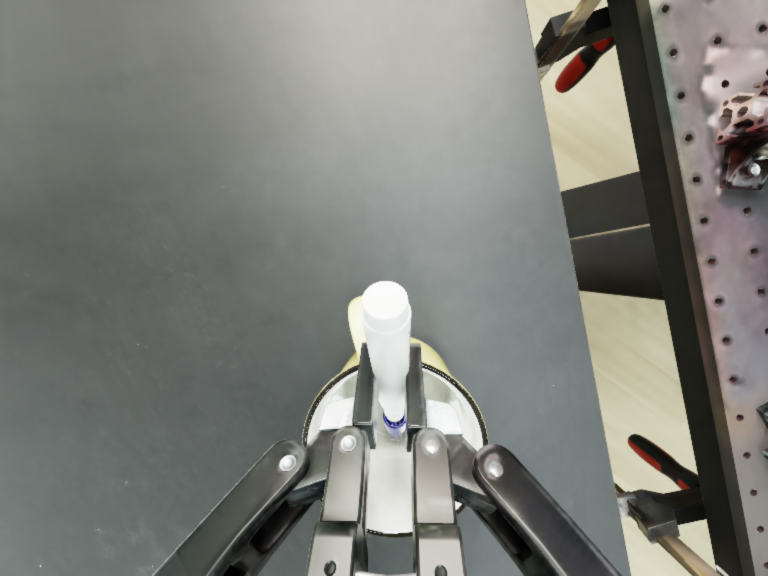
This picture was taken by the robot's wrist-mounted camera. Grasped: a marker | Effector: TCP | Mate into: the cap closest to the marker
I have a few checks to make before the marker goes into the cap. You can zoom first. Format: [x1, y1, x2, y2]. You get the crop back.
[330, 360, 430, 460]
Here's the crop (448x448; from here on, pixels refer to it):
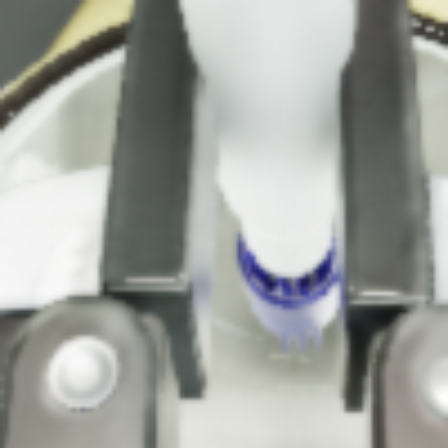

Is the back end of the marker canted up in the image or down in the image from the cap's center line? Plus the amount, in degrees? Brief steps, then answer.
Leading end at (288, 229)
50 mm back along its center line: (278, 112)
If it were straight, that would be at (276, 105)
The difference has a component of 6.6 px down in the image
At about 9.51 px/mm, that's 6.6 / 9.51 = 0.7 mm
Its back end leans asin(0.7 / 50) = 1° that way, so its leading end points up in the image
=> Down, 1°

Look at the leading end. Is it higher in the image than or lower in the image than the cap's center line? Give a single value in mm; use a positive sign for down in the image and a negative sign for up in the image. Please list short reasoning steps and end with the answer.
Leading end at (288, 229), cap at (290, 249)
Gap along the axis ≈ 19.0 mm
Pushed straight in, it lands at (292, 263)
Its miss has a component of 14.0 px down in the image
Scale that way ≈ 7.24 px/mm
Offset = 14.0 / 7.24 = 1.9 mm
=> +1.9

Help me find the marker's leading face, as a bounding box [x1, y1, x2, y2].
[244, 184, 332, 276]

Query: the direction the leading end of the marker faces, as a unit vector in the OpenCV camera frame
[0.05, 0.58, 0.81]

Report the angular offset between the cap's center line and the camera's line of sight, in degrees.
13°

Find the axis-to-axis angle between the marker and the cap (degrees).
1°
